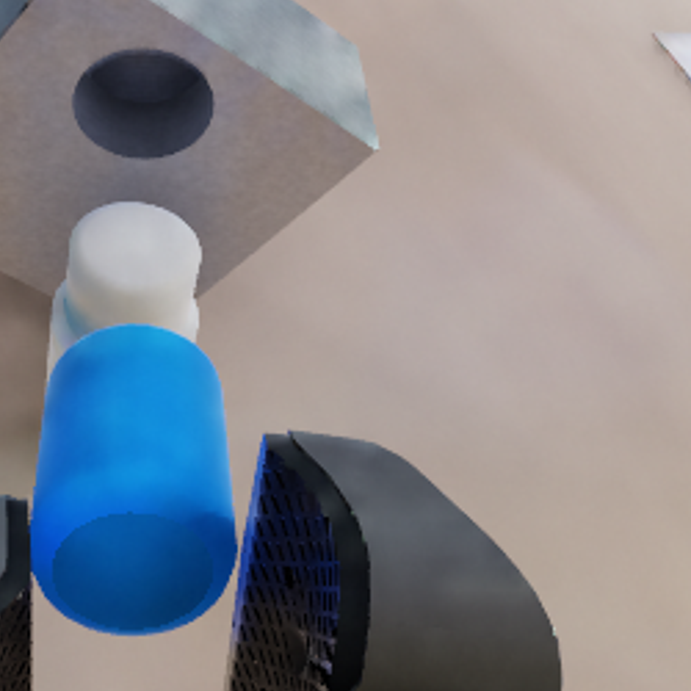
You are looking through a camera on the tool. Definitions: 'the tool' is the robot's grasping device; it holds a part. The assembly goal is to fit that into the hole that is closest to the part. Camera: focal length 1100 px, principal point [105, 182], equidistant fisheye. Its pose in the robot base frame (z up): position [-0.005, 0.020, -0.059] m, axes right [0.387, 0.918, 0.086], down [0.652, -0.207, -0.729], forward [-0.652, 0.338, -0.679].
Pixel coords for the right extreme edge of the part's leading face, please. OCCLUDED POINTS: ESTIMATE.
[222, 401]
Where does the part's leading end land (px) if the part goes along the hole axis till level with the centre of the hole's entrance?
[143, 113]
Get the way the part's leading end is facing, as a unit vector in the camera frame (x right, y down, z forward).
[0.03, -0.38, 0.93]
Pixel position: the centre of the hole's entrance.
[143, 105]
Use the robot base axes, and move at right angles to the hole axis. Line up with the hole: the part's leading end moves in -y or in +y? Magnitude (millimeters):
0 mm
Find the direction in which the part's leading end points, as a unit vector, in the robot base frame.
[-0.84, 0.42, -0.35]
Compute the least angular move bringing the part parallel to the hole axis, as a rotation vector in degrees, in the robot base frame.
[9, 19, 1]
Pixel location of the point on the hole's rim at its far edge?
[141, 159]
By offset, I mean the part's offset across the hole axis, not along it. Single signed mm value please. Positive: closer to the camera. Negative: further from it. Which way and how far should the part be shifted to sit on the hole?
2
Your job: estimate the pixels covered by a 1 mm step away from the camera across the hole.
4.4
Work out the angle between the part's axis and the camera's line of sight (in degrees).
33°
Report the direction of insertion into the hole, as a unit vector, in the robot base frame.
[-0.90, 0.43, 0.00]
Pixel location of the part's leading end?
[134, 399]
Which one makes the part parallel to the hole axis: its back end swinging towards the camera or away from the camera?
away
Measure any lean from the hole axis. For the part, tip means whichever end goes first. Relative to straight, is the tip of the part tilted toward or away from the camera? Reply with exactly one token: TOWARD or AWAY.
AWAY
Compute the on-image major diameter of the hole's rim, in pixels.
142 px
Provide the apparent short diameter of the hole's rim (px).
110 px
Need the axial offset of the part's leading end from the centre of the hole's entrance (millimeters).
63 mm
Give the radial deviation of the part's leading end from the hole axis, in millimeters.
2 mm
